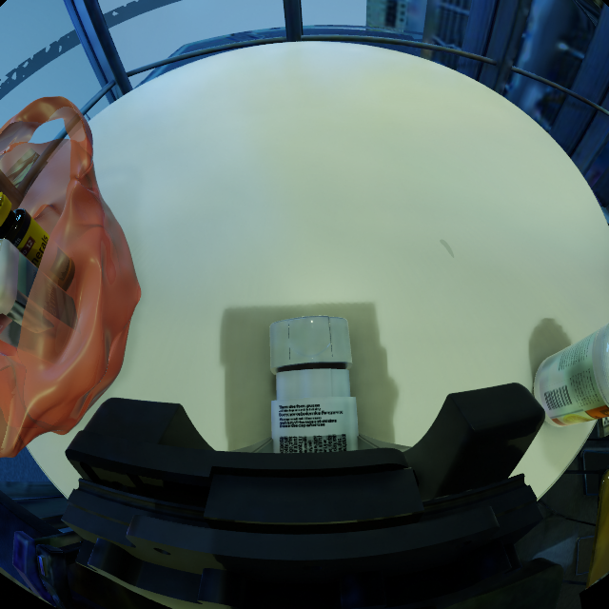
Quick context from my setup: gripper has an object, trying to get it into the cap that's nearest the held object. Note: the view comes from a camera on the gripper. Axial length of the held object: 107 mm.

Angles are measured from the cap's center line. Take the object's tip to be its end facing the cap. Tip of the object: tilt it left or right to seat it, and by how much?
Left by 2°

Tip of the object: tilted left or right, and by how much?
Right by 2°

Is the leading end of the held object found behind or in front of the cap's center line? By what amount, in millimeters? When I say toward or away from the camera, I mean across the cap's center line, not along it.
Can't tell exactly from this view: probably between 6 mm in front and 5 mm behind. I'd look again from closer, or from another side.

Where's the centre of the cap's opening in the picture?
(311, 369)

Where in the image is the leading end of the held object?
(312, 374)

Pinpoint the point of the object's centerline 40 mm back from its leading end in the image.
(315, 446)

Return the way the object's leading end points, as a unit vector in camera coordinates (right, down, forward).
[-0.03, -0.90, 0.43]

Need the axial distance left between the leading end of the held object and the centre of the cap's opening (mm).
3 mm

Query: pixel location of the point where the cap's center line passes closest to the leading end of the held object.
(312, 374)

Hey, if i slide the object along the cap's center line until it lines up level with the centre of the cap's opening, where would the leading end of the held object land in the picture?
(312, 369)
